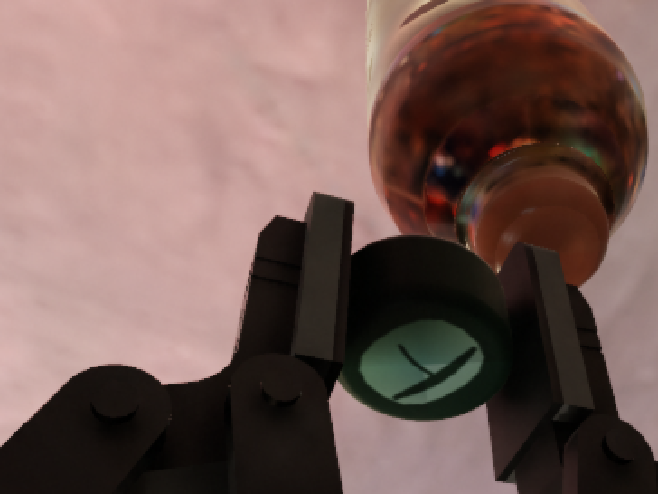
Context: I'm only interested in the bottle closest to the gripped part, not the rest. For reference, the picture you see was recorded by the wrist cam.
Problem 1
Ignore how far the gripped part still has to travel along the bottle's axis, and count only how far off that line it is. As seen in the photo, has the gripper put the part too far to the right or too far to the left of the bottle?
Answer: It has put it too far to the left.
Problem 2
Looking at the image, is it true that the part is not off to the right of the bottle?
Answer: Yes
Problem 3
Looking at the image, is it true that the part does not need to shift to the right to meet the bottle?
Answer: No
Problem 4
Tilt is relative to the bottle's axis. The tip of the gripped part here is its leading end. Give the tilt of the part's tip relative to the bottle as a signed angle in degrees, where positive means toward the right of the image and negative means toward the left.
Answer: +4.2°
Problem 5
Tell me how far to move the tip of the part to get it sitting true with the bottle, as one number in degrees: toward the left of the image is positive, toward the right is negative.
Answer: 4.2°
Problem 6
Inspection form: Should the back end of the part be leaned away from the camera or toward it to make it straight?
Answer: The back end should be leaned 7.0° toward the camera.
